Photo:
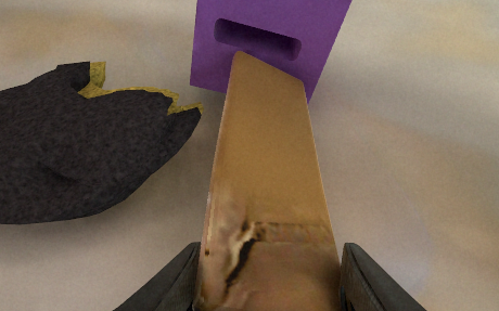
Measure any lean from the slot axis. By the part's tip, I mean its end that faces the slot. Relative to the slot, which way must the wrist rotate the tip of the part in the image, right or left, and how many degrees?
Right, 3 degrees
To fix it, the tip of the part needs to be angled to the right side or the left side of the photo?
It needs to be angled to the right side.
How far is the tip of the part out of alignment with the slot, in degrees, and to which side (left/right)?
3 degrees, left
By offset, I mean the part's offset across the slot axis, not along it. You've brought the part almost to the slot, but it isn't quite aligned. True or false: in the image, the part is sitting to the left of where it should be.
False
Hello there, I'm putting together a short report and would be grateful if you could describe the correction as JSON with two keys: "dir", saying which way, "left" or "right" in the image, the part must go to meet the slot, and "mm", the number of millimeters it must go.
{"dir": "left", "mm": 8.0}
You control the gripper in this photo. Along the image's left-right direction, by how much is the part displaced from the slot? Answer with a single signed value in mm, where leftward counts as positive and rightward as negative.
-8.0 mm
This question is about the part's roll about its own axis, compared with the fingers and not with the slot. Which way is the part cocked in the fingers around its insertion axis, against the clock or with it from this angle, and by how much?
With the clock, 28°
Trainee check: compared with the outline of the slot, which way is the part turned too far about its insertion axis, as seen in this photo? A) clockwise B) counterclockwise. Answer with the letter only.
A
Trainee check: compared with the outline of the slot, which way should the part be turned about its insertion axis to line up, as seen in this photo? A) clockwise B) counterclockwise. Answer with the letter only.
B
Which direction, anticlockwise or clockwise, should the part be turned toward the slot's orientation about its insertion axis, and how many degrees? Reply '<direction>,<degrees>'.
anticlockwise,13
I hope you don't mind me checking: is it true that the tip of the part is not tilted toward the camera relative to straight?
Yes
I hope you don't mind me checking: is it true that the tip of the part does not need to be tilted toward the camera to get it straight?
No
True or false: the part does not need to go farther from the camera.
True
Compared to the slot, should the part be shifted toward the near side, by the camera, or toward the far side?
Toward the near side, 15.5 mm.
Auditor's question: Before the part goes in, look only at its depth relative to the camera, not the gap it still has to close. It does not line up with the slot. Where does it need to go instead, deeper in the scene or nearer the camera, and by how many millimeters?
Nearer the camera, 15.5 mm
